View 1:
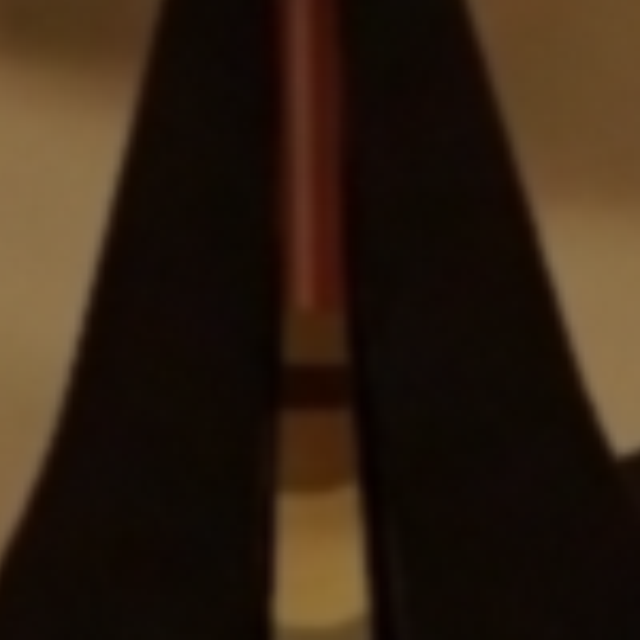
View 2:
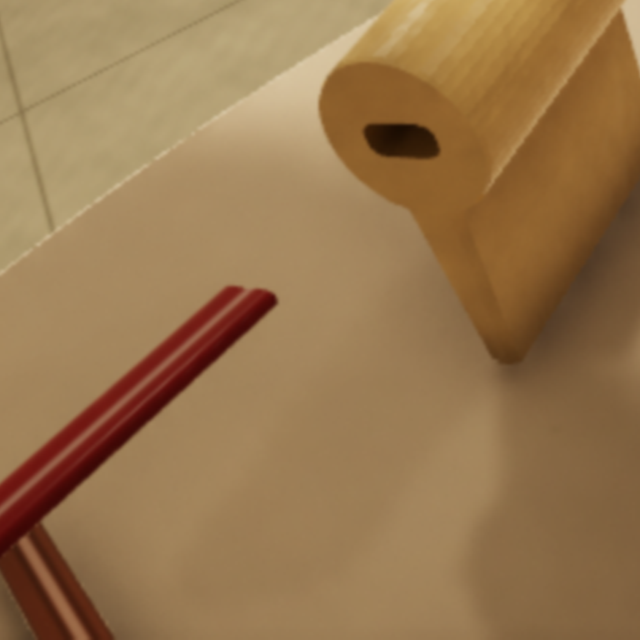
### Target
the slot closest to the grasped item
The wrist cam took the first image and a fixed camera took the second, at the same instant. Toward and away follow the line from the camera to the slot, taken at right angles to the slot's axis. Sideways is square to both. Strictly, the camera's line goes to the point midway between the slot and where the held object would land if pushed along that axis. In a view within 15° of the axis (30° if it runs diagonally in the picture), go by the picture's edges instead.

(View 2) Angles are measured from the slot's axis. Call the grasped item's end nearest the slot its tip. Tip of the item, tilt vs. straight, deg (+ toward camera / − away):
-5°

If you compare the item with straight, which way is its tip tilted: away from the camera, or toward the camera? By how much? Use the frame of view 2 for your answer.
Away from the camera, 5 degrees

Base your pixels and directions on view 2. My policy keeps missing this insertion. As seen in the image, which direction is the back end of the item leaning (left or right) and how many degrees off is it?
Left, 7 degrees

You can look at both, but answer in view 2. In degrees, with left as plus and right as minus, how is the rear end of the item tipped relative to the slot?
+7°

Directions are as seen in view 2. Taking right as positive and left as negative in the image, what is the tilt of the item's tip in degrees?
7°

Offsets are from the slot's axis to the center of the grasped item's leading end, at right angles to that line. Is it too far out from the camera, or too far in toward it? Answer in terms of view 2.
Too far in toward the camera, 0.9 mm.

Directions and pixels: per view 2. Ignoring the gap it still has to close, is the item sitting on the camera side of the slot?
Yes

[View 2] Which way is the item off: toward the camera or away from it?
Toward the camera, 0.9 mm.

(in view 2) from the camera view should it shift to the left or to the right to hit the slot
to the right

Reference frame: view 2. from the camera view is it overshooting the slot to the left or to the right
to the left

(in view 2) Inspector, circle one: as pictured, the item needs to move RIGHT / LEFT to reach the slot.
Right
